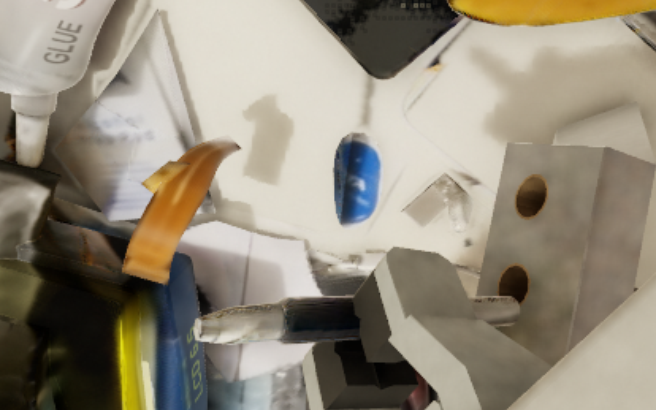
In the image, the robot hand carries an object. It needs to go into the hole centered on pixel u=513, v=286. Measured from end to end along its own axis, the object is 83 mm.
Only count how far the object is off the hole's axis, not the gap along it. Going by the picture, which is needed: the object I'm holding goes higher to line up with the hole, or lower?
higher
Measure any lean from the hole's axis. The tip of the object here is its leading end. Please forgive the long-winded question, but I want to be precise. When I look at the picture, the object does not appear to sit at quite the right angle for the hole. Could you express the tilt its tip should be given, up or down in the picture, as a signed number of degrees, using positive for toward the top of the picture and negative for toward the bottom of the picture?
-6°
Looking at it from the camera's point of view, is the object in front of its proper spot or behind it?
front
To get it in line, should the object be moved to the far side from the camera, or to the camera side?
To the far side from the camera, 12.7 mm.
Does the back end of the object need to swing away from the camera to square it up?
Yes
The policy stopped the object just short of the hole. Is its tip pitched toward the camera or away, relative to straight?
Its tip is pitched away from the camera.
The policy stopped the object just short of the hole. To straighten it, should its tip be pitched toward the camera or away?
Its tip should be pitched toward the camera.
